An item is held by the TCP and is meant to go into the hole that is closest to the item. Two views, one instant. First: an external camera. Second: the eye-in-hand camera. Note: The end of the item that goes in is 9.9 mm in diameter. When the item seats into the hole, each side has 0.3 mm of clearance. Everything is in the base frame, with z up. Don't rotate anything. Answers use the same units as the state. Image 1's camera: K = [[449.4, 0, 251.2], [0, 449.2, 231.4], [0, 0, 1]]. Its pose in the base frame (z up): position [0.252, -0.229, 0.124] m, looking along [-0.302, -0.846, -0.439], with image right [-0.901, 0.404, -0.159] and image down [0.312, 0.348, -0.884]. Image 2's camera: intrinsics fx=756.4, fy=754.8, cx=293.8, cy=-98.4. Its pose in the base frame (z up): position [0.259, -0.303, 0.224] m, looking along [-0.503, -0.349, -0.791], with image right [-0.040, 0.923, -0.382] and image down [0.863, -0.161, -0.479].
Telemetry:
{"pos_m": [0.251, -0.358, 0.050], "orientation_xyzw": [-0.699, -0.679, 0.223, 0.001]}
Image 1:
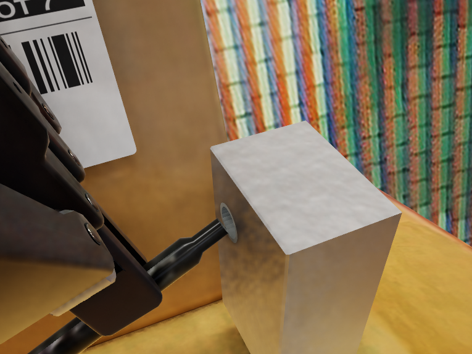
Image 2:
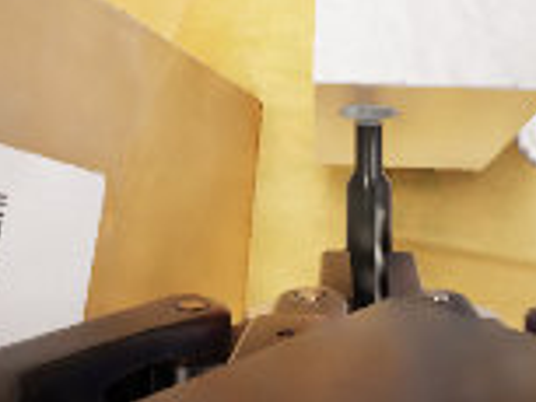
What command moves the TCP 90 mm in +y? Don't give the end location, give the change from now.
[0.000, 0.090, 0.000]
